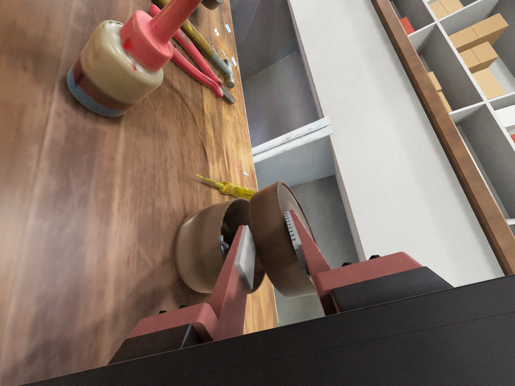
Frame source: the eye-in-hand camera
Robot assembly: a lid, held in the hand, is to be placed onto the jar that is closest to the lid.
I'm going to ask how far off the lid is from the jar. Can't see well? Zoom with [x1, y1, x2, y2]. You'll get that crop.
[120, 140, 320, 340]
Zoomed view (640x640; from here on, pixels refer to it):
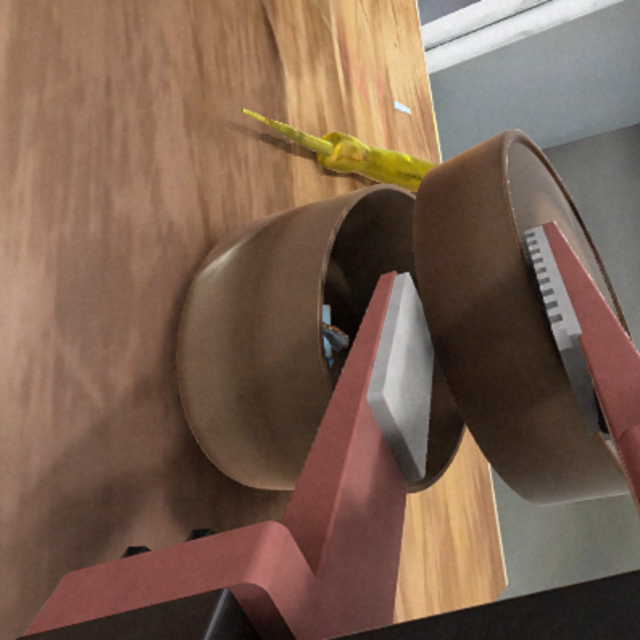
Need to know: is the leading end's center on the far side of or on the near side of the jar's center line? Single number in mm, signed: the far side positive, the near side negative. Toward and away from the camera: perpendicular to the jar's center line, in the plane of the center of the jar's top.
-6
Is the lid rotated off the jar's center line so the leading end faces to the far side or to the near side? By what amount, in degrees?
0 degrees
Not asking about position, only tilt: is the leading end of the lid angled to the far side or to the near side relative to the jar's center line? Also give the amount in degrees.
0 degrees
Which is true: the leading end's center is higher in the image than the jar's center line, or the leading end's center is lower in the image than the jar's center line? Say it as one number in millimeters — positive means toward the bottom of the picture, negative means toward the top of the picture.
1
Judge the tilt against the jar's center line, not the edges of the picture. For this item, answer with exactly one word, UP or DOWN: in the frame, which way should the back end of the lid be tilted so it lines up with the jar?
DOWN
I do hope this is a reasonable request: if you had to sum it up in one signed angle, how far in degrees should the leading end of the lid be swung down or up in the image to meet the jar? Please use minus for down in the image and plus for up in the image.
+10°
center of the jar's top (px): (413, 324)
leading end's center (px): (503, 314)
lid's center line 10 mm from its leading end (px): (534, 304)
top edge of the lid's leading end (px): (455, 167)
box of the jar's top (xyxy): [319, 183, 474, 494]
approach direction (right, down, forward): [-0.88, 0.24, 0.40]
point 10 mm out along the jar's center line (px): (440, 320)
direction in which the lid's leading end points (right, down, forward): [-0.85, 0.40, 0.35]
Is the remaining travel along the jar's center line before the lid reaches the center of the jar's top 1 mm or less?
no
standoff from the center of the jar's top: 34 mm
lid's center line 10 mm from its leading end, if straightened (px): (535, 309)
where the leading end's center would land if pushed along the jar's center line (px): (404, 328)
